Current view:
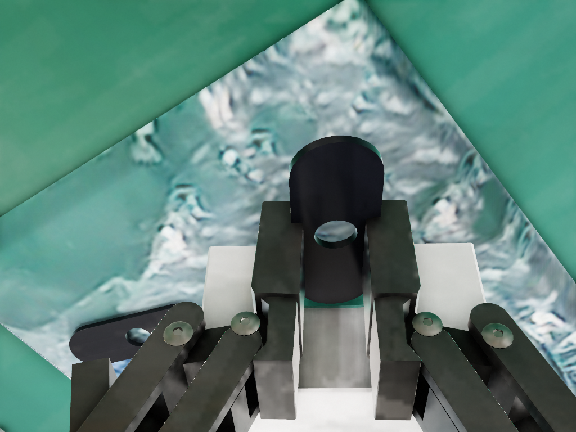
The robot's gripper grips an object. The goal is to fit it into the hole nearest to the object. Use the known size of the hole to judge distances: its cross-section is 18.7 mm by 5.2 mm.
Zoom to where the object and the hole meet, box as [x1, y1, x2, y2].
[150, 60, 440, 350]
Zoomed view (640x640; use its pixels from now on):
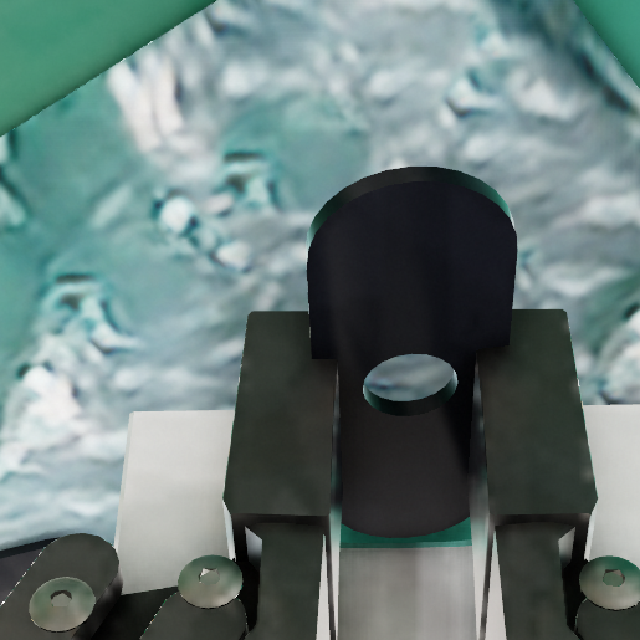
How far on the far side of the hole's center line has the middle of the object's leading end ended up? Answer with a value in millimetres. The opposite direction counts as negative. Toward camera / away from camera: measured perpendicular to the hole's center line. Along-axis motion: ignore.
-2
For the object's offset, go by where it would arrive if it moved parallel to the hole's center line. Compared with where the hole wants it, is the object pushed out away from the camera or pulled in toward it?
Pulled in
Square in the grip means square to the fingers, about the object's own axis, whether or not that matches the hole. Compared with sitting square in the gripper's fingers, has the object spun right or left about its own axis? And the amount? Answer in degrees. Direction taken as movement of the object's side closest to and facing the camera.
right, 6 deg
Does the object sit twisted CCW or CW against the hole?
It sits twisted 4° CCW.
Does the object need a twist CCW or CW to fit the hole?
It needs a 4° twist CW.
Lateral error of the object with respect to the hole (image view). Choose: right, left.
Right
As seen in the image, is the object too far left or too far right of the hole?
Too far right
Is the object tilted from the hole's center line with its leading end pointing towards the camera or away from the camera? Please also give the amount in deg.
0 deg
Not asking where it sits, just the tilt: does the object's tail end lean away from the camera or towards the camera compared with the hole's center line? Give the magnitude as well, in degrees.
0 deg
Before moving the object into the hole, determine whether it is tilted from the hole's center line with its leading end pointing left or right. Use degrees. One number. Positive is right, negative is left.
0
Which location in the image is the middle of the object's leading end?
[406, 530]
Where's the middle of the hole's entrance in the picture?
[397, 519]
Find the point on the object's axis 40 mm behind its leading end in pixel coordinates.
[412, 201]
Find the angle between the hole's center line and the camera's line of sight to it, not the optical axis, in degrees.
36 deg
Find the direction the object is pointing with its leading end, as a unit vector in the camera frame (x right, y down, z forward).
[0.04, 0.67, 0.74]
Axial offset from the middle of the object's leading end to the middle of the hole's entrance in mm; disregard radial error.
1 mm
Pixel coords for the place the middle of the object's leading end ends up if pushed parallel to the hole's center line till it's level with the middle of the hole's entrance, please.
[406, 536]
